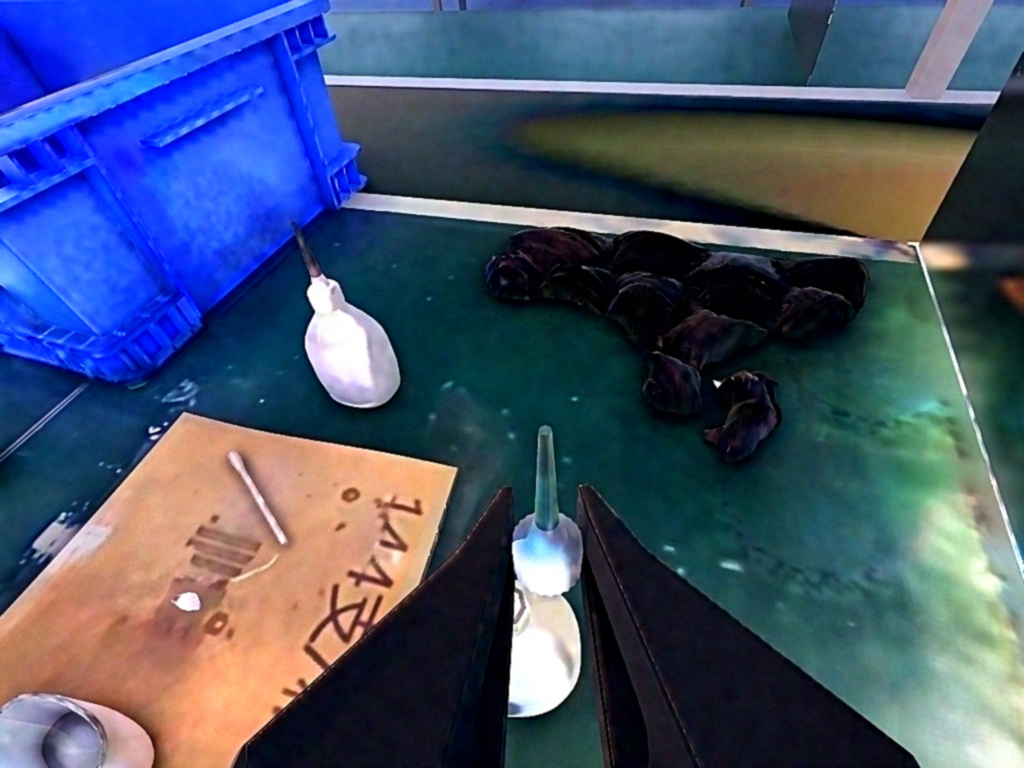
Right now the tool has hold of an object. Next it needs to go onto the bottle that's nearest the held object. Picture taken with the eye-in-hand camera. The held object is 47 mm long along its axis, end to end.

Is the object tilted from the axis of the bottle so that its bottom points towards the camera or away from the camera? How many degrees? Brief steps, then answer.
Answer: Bottom at [547, 562]
30 mm back along its center line: [546, 487]
If it were straight, that would be at [545, 501]
The difference has a component of 13.7 px away from the camera
At about 4.77 px/mm, that's 13.7 / 4.77 = 2.9 mm
Its back end leans asin(2.9 / 30) = 6° that way, so its bottom points towards the camera
So: towards, 6°

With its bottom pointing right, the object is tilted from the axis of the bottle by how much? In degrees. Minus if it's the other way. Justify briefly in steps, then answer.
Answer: Bottom at [547, 562]
30 mm back along its center line: [546, 487]
If it were straight, that would be at [545, 501]
The difference has a component of 2.8 px right
At about 5.25 px/mm, that's 2.8 / 5.25 = 0.5 mm
Its back end leans asin(0.5 / 30) = 1° that way, so its bottom points left
So: -1

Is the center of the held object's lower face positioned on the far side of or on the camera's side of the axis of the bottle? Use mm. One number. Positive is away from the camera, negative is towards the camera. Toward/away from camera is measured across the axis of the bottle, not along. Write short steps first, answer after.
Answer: Bottom at [547, 562], bottle at [504, 604]
Gap along the axis ≈ 33.6 mm
Pushed straight on, it lands at [548, 607]
Its miss has a component of 9.4 px towards the camera
Scale that way ≈ 3.66 px/mm
Offset = 9.4 / 3.66 = 2.6 mm
So: -2.6
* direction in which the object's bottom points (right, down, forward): [0.06, 0.73, 0.68]
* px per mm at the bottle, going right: 3.5
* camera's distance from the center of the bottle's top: 15.3 cm
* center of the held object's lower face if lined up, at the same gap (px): [493, 559]
